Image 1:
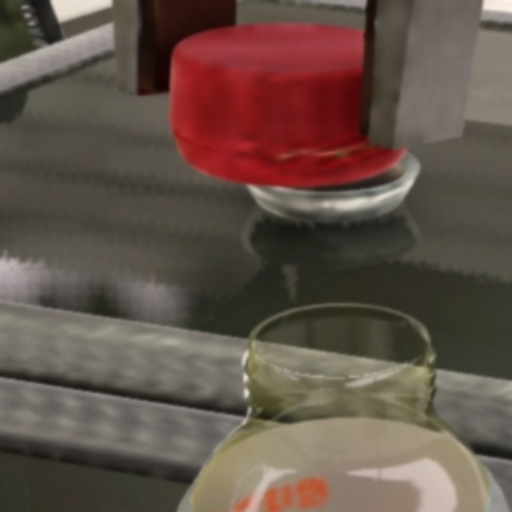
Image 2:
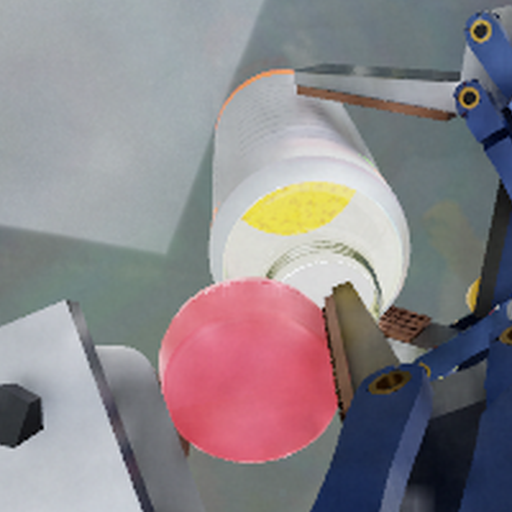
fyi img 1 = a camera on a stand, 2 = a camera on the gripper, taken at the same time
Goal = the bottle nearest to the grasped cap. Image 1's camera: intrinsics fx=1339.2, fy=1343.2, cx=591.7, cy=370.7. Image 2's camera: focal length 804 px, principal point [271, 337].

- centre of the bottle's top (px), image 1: [340, 339]
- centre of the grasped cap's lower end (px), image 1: [294, 153]
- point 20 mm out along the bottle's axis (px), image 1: [336, 224]
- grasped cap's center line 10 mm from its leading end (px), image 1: [292, 94]
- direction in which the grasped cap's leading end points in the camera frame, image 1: [-0.06, 0.89, 0.45]
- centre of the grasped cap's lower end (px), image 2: [250, 349]
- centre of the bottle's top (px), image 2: [323, 312]
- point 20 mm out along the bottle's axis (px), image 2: [332, 351]
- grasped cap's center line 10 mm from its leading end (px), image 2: [251, 373]
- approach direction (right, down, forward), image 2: [-0.05, -0.48, 0.87]
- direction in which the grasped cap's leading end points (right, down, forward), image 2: [-0.05, -0.49, 0.87]
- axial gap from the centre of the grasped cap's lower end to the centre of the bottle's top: 25.8 mm
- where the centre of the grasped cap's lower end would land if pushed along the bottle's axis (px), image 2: [247, 299]
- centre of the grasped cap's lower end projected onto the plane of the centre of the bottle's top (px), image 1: [300, 294]
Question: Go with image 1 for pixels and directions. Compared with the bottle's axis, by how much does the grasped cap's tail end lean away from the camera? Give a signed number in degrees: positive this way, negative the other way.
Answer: 0
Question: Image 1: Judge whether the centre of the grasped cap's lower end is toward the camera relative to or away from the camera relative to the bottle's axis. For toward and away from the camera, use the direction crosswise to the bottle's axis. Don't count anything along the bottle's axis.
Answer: away
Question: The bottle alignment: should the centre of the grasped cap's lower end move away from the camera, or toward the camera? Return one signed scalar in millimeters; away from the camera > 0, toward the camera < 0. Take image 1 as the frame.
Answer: -18.9
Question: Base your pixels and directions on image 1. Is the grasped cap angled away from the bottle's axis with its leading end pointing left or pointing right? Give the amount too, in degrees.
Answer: 0°
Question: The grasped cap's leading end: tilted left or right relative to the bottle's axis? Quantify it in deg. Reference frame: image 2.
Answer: 0°
